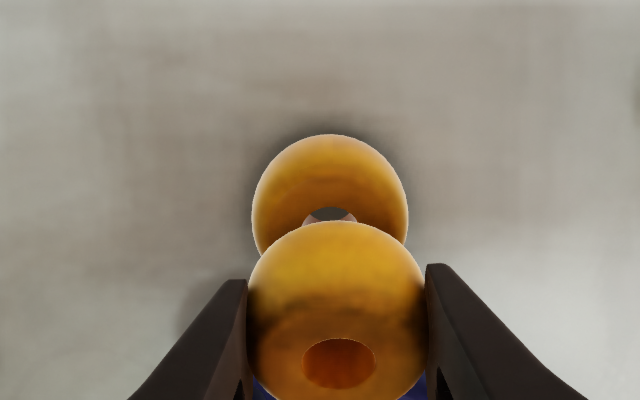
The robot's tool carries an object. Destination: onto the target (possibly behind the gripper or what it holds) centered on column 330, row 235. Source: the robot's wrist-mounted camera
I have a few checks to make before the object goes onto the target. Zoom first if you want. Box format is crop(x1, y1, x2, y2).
crop(160, 60, 500, 400)
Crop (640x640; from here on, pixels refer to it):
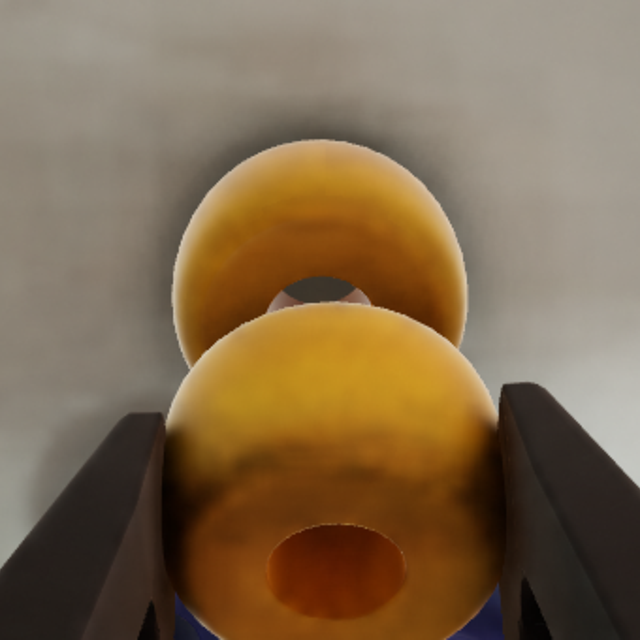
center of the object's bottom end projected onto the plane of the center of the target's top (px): x=328, y=357
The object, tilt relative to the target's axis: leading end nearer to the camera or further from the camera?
nearer
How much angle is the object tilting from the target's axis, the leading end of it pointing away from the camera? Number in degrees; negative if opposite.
-14.2
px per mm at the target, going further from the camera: 9.9
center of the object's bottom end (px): x=330, y=410
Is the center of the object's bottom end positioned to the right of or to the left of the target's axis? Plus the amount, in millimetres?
right, 0.6 mm
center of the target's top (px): x=321, y=330
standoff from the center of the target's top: 10.5 mm
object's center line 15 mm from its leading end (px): x=335, y=540
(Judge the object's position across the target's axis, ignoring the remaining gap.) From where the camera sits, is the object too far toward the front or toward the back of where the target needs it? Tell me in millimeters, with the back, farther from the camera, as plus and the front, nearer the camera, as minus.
+2.8 mm
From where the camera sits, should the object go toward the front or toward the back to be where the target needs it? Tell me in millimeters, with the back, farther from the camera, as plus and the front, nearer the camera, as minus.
-2.8 mm
